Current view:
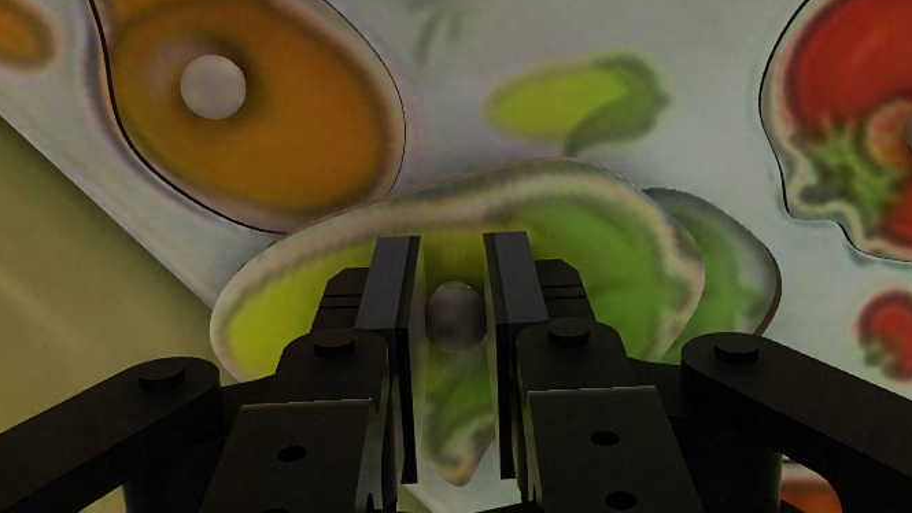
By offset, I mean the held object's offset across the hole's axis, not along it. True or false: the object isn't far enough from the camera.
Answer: True
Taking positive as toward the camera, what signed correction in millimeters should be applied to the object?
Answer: -15.3 mm
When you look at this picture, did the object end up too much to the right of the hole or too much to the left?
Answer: left
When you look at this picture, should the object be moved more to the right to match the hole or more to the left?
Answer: right
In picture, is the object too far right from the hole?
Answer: No
